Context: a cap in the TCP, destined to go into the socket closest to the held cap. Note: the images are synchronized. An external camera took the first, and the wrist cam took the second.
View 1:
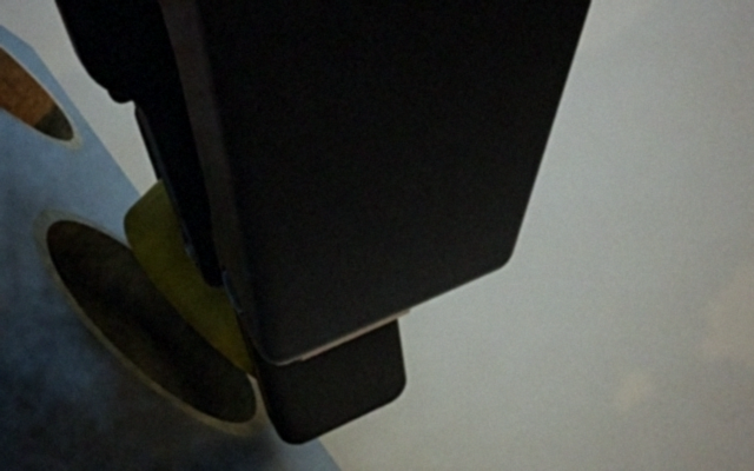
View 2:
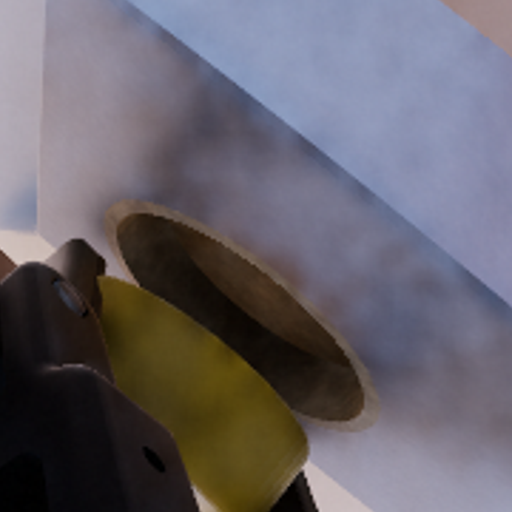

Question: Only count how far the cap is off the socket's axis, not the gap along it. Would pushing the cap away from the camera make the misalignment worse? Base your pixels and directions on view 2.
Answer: Yes
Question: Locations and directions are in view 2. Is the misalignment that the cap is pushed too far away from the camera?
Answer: Yes
